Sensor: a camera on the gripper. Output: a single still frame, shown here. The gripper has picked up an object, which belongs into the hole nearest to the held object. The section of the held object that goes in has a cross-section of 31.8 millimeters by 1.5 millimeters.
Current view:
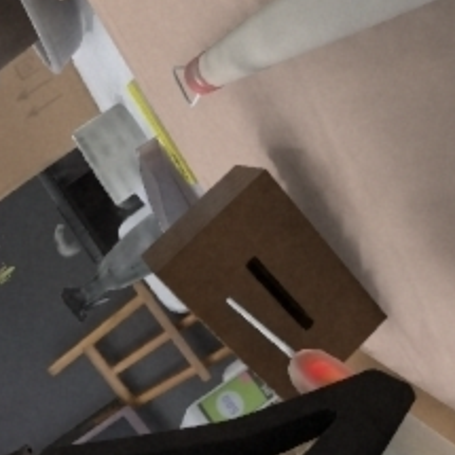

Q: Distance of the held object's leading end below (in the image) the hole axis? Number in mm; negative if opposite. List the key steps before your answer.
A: Leading end at [257, 323], hole at [281, 295]
Gap along the axis ≈ 0.8 mm
Pushed straight in, it lands at [256, 322]
Its miss has a component of 24.6 px down in the image
Scale that way ≈ 2.75 px/mm
Offset = 24.6 / 2.75 = 8.9 mm
=> 8.9

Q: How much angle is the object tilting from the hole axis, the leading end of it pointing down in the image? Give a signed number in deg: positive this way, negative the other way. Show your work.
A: Leading end at [257, 323]
50 mm back along its center line: [316, 374]
If it were straight, that would be at [317, 375]
The difference has a component of 0.6 px up in the image
At about 3.37 px/mm, that's 0.6 / 3.37 = 0.2 mm
Its tail end leans asin(0.2 / 50) = 0° that way
=> 0

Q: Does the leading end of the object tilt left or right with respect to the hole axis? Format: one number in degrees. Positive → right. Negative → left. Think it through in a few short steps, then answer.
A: Leading end at [257, 323]
50 mm back along its center line: [316, 374]
If it were straight, that would be at [317, 375]
The difference has a component of 0.9 px left
At about 3.4 px/mm, that's 0.9 / 3.4 = 0.3 mm
Its tail end leans asin(0.3 / 50) = 0° that way
=> 0

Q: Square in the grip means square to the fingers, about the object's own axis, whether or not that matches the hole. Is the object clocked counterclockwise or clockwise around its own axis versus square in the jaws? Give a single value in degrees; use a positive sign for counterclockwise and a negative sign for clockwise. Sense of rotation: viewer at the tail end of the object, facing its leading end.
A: 17

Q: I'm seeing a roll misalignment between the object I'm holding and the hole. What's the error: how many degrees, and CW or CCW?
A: 6° CCW

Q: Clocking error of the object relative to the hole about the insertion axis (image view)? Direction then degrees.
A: CCW 6 deg

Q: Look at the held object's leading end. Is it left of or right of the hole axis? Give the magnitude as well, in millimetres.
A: Left, 9.3 mm

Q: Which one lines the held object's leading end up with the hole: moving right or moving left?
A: Right

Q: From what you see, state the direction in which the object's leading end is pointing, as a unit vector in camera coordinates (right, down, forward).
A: [-0.37, -0.16, 0.91]

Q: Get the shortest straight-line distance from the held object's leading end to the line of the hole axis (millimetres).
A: 12.9 mm
